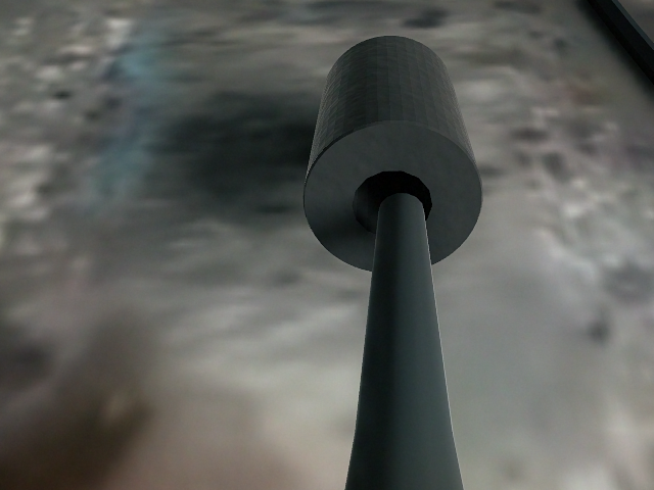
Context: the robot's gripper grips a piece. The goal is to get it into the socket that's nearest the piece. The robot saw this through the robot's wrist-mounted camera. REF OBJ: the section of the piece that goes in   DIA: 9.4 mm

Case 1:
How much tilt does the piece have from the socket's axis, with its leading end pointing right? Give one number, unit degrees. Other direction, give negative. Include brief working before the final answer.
Leading end at [401, 211]
30 mm back along its center line: [402, 350]
If it were straight, that would be at [409, 340]
The difference has a component of 7.6 px left
At about 7.94 px/mm, that's 7.6 / 7.94 = 1.0 mm
Its rear end leans asin(1.0 / 30) = 2° that way, so its leading end points right
Final answer: 2

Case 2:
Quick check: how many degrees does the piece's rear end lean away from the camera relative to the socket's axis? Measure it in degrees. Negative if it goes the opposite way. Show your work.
If it were straight, the piece would be seen about 33° from end-on
It's seen about 36° from end-on
Its rear end leans 36 - 33 = 3° farther from the camera, so its leading end points closer to the camera
Final answer: 3
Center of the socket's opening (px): [391, 205]
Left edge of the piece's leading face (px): [378, 212]
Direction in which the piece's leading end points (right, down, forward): [0.09, -0.64, 0.76]
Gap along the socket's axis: 1.4 mm
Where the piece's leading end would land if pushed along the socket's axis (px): [400, 207]
